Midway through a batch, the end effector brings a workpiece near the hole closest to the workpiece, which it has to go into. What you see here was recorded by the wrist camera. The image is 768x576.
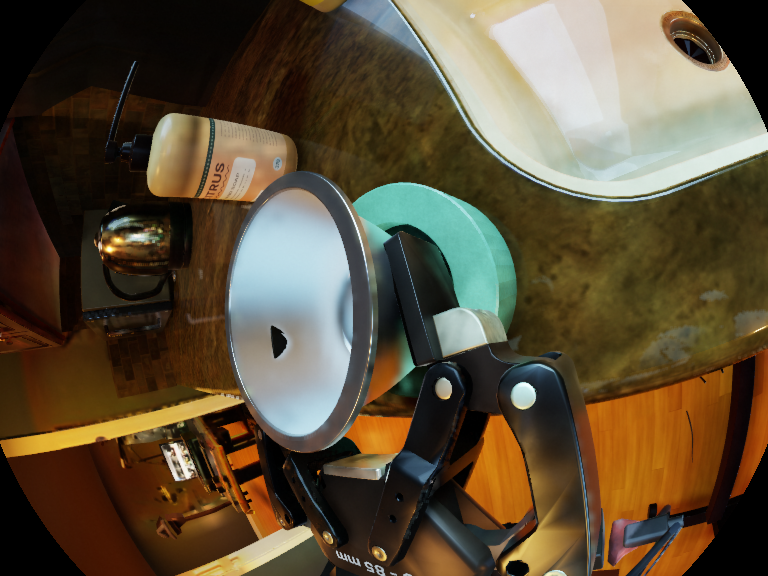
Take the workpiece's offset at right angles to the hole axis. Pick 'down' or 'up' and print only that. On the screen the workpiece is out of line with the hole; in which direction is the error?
down
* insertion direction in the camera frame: [0.63, -0.09, 0.77]
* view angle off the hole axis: 39 degrees
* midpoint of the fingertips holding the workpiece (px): (330, 274)
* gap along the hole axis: 5.9 mm
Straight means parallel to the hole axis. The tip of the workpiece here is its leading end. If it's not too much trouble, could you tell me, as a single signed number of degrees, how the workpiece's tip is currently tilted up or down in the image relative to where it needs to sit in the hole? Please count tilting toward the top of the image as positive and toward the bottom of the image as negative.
-8°
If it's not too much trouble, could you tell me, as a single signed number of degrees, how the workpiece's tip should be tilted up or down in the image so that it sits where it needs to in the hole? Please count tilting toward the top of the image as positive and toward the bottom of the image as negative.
+8°
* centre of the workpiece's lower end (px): (383, 310)
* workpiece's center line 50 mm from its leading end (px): (287, 312)
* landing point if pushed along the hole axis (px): (391, 308)
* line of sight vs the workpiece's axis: 40 degrees
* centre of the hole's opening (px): (389, 293)
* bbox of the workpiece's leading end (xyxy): [341, 247, 439, 374]
